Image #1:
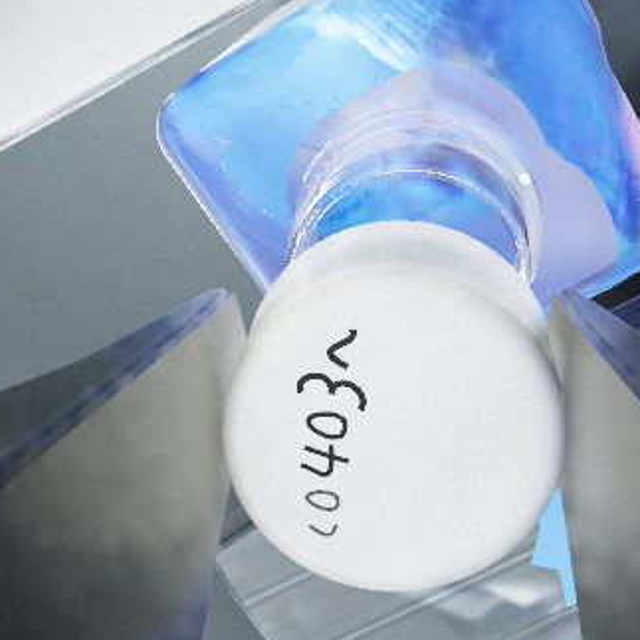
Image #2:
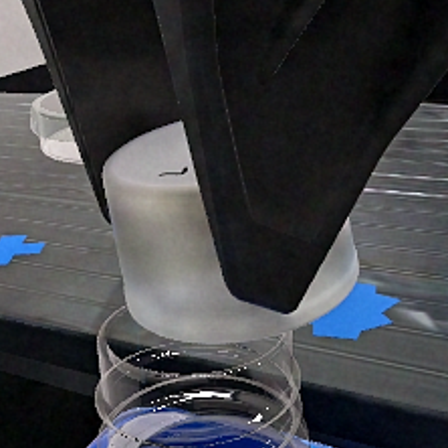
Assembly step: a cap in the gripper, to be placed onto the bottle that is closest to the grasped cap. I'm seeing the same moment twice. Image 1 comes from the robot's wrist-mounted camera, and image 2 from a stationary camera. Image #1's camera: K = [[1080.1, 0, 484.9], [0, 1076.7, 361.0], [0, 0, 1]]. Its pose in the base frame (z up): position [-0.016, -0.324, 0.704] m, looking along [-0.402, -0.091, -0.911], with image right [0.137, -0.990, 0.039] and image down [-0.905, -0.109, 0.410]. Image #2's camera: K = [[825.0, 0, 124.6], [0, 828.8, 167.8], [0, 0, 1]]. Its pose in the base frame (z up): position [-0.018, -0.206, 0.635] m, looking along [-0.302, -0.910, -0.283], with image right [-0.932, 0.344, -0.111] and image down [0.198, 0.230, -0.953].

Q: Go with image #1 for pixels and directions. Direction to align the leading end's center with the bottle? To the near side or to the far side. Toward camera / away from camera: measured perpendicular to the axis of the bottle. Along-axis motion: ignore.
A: Near side
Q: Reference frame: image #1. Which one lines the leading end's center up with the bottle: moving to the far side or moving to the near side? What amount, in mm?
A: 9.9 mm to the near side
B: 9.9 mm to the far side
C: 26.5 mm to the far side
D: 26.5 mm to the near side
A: A
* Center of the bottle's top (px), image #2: (192, 326)
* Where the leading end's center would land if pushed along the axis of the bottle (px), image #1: (403, 352)
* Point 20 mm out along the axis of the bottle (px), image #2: (182, 218)
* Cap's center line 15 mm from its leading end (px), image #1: (398, 409)
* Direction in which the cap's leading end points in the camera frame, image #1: [-0.05, -0.30, 0.95]
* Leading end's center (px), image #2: (240, 280)
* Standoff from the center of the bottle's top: 6.0 mm
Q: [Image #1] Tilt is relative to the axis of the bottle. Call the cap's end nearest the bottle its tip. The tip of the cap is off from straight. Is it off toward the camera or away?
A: away
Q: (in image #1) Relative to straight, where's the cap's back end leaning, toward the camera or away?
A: It's leaning toward the camera.
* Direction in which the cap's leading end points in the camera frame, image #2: [0.21, 0.92, 0.32]
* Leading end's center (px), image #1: (401, 370)
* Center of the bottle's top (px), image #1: (407, 285)
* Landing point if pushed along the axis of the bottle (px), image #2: (242, 311)
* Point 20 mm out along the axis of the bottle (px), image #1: (403, 343)
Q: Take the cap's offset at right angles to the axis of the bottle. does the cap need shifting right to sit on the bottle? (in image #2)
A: no
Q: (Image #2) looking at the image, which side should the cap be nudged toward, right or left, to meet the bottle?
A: left
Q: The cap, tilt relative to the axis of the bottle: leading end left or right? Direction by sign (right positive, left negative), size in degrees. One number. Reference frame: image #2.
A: 5.8
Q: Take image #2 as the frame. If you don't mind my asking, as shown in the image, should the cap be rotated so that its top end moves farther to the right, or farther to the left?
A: Its top end should move 5.8° farther to the right.
